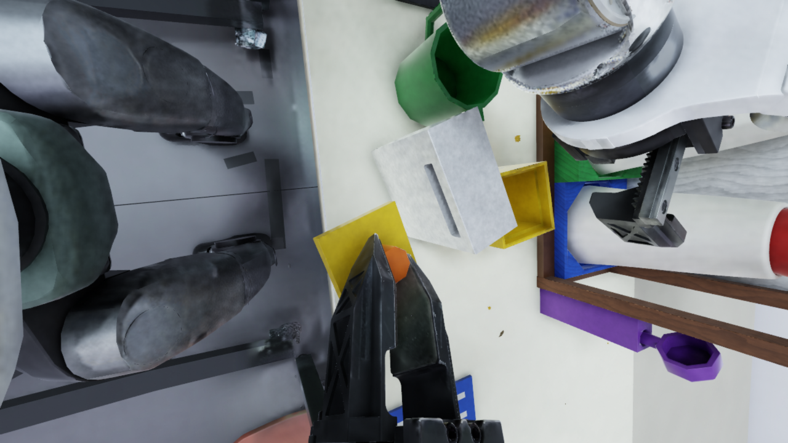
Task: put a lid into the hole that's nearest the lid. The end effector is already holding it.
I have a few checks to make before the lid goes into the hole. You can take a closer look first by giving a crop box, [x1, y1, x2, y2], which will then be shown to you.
[280, 100, 510, 330]
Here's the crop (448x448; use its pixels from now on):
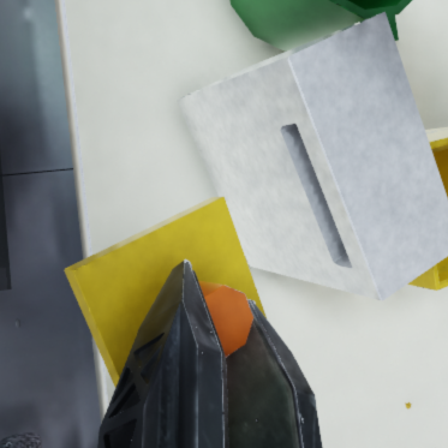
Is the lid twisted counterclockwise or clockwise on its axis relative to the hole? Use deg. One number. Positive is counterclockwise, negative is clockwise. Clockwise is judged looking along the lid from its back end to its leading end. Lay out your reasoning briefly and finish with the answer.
Across its leading end, its midline runs from [216, 196] to [268, 342]
Matched to the hole, that would run from [215, 196] to [269, 342]
So it's rolled about 1° clockwise
Answer: -1
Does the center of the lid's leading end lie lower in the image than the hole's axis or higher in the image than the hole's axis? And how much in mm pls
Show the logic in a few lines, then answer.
Leading end at [243, 271], hole at [316, 198]
Gap along the axis ≈ 32.4 mm
Pushed straight in, it lands at [329, 219]
Its miss has a component of 25.6 px down in the image
Scale that way ≈ 3.32 px/mm
Offset = 25.6 / 3.32 = 7.7 mm
Answer: lower, 7.7 mm
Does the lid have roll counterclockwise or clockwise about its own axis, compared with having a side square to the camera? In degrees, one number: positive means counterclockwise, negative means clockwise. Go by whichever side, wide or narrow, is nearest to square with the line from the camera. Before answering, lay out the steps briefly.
Across its leading end, its midline runs from [216, 196] to [268, 342]
Square to the camera, that would run from [202, 202] to [284, 342]
So it's rolled about 21° clockwise
Answer: -21
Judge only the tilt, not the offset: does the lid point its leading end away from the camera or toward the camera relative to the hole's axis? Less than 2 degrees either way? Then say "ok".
away
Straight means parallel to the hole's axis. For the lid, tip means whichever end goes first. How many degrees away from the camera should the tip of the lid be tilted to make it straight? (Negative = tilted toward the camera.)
-11°
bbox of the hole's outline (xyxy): [278, 123, 352, 268]
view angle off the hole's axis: 61 degrees
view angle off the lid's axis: 60 degrees
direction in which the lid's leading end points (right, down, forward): [0.76, -0.41, 0.50]
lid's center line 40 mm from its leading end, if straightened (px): [118, 346]
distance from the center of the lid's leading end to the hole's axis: 7.7 mm
